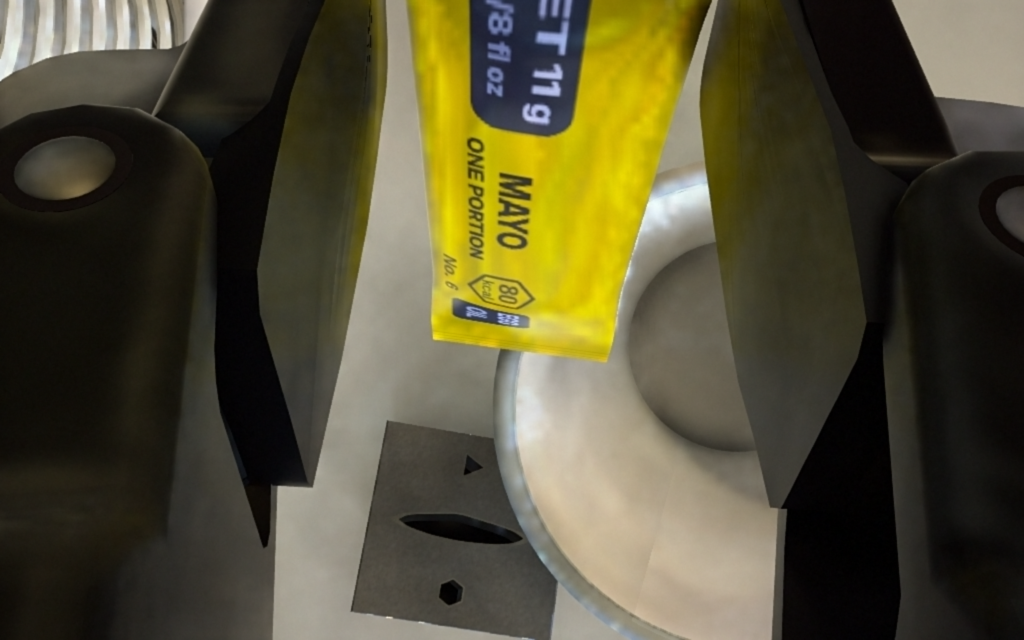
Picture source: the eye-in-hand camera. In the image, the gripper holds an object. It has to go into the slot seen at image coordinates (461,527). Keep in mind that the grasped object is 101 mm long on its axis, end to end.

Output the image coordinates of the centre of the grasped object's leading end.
(519, 349)
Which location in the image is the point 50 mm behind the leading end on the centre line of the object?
(536, 190)
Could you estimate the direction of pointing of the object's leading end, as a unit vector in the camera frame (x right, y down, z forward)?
[-0.03, 0.41, 0.91]
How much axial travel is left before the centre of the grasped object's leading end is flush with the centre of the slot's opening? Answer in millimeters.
Unclear when looking along the axis: about 62 to 87 mm. A look from the side would settle it.
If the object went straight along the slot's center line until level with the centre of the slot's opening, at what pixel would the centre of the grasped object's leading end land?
(477, 436)
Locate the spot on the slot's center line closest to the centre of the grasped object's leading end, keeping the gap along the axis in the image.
(498, 482)
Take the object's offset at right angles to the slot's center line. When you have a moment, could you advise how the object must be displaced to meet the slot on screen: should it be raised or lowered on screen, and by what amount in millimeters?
Lowered, 22.2 mm
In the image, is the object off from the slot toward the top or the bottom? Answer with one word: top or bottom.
top
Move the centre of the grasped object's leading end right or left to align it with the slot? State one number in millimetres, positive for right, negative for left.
-3.5
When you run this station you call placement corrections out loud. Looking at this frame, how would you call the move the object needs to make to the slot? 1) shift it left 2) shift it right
1
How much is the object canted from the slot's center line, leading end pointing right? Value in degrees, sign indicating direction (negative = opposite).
5
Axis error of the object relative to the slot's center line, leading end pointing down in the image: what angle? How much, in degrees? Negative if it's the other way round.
7
